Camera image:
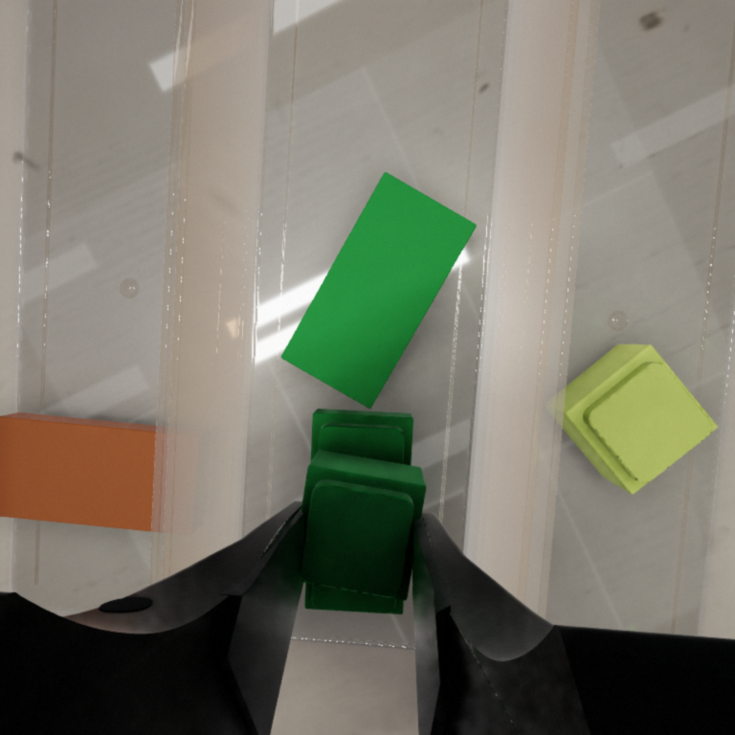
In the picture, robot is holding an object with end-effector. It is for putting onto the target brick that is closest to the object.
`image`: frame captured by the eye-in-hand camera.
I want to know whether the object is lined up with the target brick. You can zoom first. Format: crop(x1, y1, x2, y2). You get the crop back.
crop(140, 300, 540, 700)
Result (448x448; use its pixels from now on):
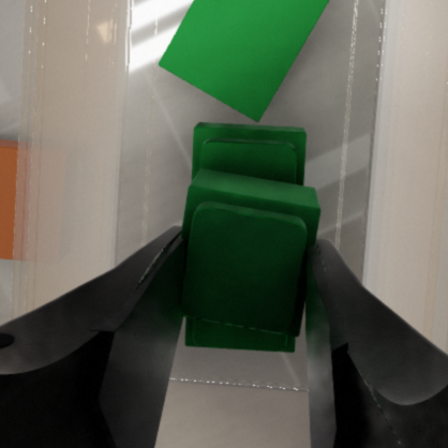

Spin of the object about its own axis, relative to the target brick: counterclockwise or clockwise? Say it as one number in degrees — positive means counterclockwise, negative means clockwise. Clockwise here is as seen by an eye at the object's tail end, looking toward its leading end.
-7

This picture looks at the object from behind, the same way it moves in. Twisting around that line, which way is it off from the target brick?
Clockwise.

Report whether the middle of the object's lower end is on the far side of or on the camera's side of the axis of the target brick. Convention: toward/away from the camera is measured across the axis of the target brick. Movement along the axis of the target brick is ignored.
camera's side

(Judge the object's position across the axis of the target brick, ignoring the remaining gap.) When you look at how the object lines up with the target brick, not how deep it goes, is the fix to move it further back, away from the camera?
Yes

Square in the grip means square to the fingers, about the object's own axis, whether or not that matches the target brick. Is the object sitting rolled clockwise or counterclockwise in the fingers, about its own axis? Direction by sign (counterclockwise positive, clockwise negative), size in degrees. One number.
-7

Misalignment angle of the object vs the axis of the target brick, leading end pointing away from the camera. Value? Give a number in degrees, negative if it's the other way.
0

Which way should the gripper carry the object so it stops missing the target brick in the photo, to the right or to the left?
It should carry it to the left.

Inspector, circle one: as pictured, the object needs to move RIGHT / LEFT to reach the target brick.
Left

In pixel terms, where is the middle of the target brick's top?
(243, 247)

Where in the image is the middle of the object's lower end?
(248, 234)

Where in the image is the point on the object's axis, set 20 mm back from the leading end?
(243, 263)

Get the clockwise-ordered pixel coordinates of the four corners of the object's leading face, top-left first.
(199, 167), (316, 187), (296, 301), (181, 280)

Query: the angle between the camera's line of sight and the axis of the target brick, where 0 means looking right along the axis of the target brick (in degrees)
21°

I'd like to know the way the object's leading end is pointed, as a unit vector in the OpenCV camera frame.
[0.04, -0.06, 1.00]

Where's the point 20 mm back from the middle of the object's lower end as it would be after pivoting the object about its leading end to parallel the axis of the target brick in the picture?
(245, 264)

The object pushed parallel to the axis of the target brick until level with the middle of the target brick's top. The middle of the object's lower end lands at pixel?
(248, 232)
